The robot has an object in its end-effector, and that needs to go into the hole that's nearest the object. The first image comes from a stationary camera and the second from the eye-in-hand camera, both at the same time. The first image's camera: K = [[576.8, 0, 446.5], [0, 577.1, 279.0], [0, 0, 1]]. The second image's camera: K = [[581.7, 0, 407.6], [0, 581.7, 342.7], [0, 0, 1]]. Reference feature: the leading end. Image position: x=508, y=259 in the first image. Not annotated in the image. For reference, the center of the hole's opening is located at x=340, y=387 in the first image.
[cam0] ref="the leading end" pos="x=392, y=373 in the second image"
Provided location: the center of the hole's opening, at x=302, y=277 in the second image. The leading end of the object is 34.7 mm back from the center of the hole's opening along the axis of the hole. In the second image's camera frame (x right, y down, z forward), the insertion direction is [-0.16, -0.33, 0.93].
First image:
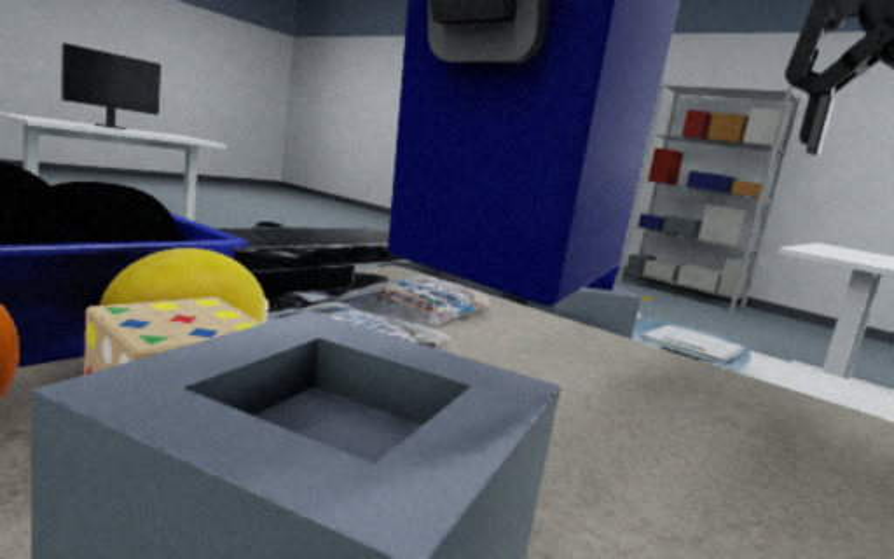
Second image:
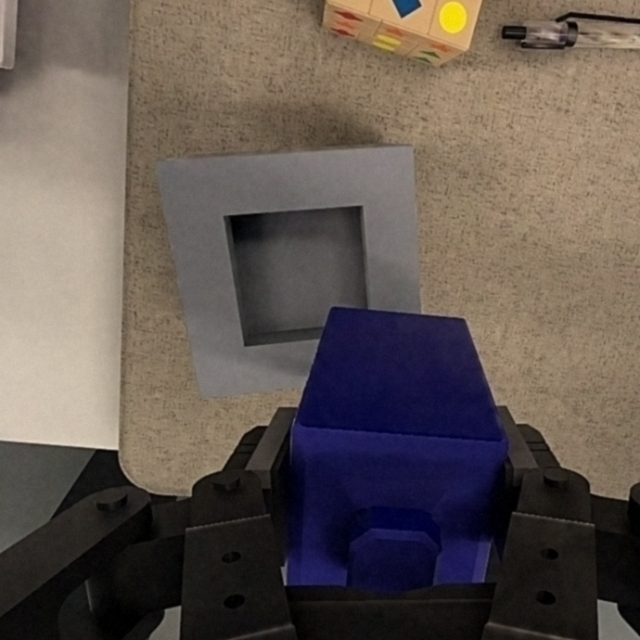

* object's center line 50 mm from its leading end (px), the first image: x=541, y=48
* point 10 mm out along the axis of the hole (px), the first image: x=345, y=348
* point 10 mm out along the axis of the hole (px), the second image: x=302, y=284
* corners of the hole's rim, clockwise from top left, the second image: x=222, y=215, x=363, y=204, x=373, y=333, x=243, y=347
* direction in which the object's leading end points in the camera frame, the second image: [-0.02, -0.36, 0.93]
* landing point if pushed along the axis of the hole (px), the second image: x=380, y=340
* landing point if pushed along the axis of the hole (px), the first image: x=485, y=387

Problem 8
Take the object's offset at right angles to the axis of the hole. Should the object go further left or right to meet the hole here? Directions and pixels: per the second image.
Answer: left

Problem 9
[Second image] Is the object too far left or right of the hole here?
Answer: right

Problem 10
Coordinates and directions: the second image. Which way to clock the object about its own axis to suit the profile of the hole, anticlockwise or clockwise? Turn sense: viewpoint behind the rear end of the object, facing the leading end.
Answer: anticlockwise

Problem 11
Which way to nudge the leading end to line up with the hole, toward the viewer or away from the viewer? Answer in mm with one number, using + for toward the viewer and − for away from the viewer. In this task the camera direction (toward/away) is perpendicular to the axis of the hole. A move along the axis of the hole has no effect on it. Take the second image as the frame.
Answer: 30

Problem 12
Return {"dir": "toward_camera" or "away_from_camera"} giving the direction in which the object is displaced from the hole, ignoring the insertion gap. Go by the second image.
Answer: {"dir": "away_from_camera"}

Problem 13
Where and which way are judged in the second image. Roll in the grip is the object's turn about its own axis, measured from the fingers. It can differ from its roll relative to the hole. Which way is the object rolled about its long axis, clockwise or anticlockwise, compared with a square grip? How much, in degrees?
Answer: clockwise, 6°

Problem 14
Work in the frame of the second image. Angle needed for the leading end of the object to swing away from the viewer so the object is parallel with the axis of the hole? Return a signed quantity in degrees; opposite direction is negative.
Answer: 0

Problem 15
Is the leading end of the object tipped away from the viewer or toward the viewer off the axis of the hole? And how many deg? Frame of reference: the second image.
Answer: 0°

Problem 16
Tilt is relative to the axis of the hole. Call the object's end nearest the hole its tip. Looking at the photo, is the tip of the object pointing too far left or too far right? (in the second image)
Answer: It's pointing too far right.

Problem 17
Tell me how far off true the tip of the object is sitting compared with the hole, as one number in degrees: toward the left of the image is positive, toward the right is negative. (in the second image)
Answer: -8°
